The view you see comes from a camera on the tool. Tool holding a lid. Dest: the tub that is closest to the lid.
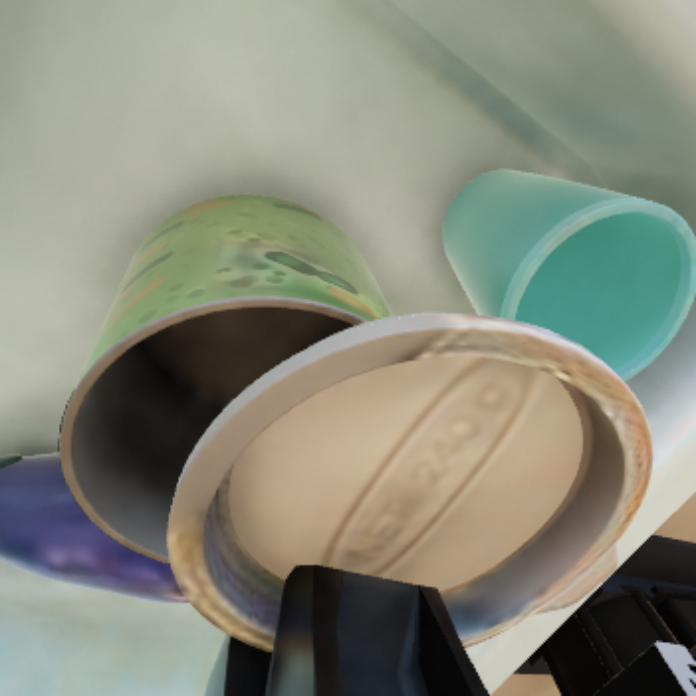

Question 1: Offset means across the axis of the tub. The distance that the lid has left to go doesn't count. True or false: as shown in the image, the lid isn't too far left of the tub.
True
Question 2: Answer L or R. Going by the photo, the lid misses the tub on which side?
R
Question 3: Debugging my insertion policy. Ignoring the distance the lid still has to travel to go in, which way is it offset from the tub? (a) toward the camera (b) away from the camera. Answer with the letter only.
a
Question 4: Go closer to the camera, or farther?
Farther.
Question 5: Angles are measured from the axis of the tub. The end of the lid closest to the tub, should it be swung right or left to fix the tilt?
It should be swung left.
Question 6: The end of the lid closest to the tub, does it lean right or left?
It leans right.
